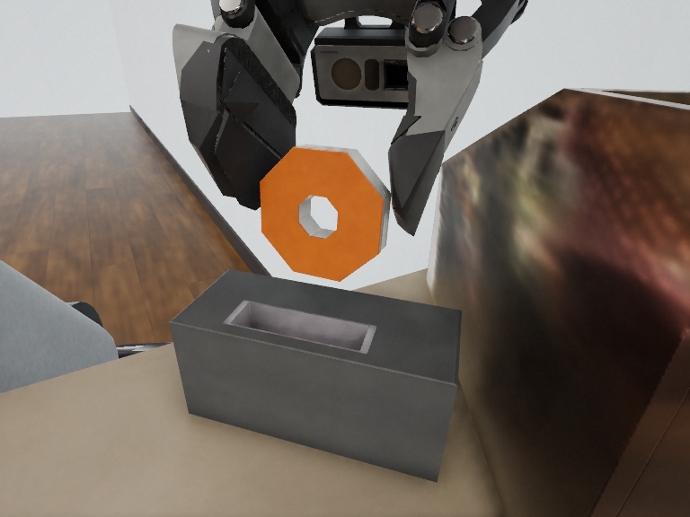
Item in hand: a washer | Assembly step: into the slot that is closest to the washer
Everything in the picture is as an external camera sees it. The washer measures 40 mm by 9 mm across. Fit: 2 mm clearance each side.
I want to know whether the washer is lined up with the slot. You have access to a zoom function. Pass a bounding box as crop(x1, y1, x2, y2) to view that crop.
crop(170, 80, 500, 410)
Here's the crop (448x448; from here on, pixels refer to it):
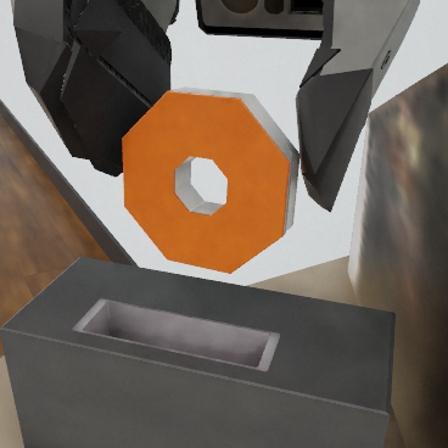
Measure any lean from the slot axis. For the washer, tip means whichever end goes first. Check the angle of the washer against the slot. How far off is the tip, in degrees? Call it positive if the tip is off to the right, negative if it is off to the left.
-2°
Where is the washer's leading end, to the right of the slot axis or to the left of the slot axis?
Right
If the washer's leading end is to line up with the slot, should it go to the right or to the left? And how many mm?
7.3 mm left
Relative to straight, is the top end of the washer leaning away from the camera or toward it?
It leans 5 degrees away from the camera.
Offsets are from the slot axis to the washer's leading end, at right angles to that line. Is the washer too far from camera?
Yes
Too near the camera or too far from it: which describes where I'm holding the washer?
Too far from it.
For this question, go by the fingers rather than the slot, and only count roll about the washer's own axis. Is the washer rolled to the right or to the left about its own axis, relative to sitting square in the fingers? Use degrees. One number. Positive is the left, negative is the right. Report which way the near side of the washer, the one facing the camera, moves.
6
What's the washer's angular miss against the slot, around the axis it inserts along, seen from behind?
5 degrees clockwise
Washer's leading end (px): (205, 260)
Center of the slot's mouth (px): (176, 331)
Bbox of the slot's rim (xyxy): [81, 301, 270, 367]
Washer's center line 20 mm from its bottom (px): (208, 181)
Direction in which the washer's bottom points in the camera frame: [-0.05, 0.92, 0.39]
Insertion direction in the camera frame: [-0.03, 0.88, 0.47]
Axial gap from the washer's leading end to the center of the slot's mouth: 15.2 mm
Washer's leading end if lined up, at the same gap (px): (174, 278)
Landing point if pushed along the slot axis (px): (205, 311)
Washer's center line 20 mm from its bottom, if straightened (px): (205, 183)
